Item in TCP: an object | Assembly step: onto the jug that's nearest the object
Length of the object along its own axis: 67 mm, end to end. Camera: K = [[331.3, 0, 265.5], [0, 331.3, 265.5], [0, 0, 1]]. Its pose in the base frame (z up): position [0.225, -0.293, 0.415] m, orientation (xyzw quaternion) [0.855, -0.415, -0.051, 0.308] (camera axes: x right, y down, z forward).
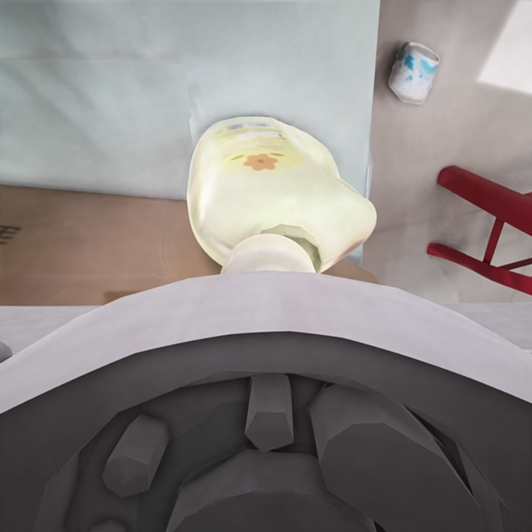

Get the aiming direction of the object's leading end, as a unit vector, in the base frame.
[-0.14, -0.34, -0.93]

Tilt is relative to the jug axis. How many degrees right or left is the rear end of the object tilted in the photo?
4° left.
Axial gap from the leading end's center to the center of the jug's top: 15 mm

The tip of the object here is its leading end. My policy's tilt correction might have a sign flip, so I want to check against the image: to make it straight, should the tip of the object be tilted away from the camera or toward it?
The tip should be tilted toward the camera.

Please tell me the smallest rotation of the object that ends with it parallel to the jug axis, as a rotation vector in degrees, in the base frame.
[20, -8, 0]
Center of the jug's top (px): (286, 267)
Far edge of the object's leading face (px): (280, 319)

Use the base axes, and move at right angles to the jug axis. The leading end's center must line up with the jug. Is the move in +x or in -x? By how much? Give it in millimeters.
+x, 8 mm
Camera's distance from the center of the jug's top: 22.3 cm

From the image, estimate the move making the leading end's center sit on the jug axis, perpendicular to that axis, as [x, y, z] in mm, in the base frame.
[7.5, -13.8, 0.0]
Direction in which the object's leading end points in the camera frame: [0.01, -0.27, 0.96]
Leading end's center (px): (268, 278)
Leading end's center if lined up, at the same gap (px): (291, 280)

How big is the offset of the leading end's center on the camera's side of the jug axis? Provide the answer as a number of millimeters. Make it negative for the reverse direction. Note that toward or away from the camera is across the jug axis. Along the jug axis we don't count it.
8

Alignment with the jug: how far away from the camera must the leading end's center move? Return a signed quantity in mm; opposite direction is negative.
8
